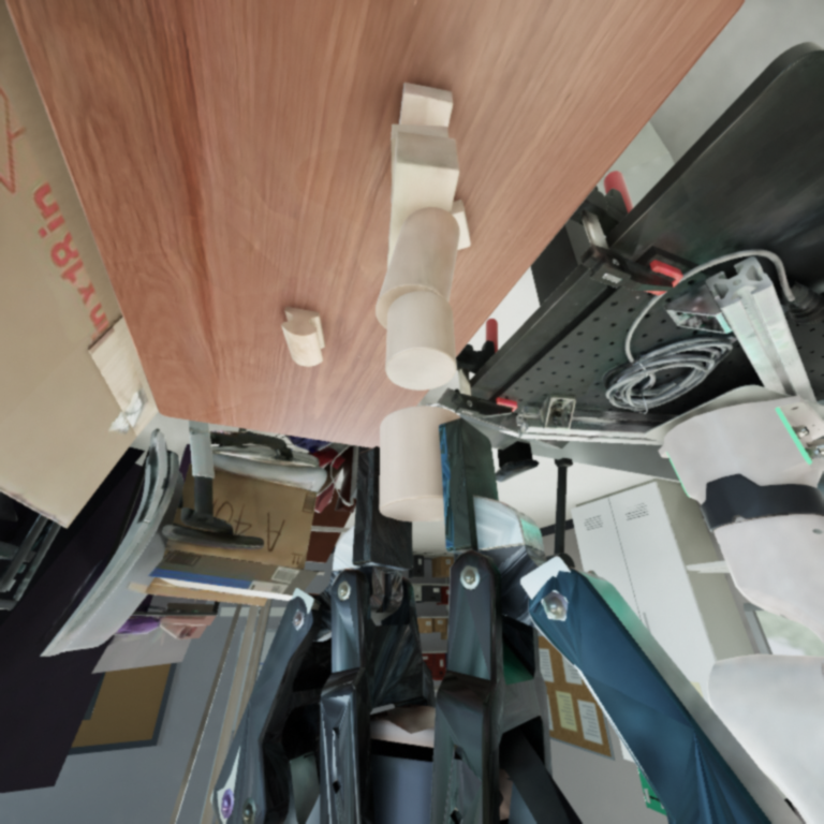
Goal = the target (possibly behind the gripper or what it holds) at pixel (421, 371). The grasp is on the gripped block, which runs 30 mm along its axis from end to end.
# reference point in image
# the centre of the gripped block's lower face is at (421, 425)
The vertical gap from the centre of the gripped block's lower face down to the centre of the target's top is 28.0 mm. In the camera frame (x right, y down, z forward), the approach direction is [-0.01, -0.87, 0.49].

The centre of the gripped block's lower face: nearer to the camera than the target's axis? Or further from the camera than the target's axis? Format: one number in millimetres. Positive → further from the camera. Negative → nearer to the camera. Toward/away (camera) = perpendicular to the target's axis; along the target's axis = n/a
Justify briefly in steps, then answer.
Leading end at (421, 425), target at (421, 371)
Gap along the axis ≈ 28.0 mm
Pushed straight on, it lands at (420, 360)
Its miss has a component of 10.7 px nearer to the camera
Scale that way ≈ 1.52 px/mm
Offset = 10.7 / 1.52 = 7.0 mm
=> -7.0
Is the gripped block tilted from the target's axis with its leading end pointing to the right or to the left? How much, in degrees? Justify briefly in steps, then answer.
Leading end at (421, 425)
20 mm back along its center line: (424, 481)
If it were straight, that would be at (422, 481)
The difference has a component of 1.4 px to the right
At about 3.12 px/mm, that's 1.4 / 3.12 = 0.4 mm
Its rear end leans asin(0.4 / 20) = 1° that way, so its leading end points to the left
=> 1° left
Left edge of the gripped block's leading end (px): (380, 427)
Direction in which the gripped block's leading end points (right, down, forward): [-0.03, -0.87, 0.49]
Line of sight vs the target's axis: 55°
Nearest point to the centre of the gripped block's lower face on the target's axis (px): (422, 434)
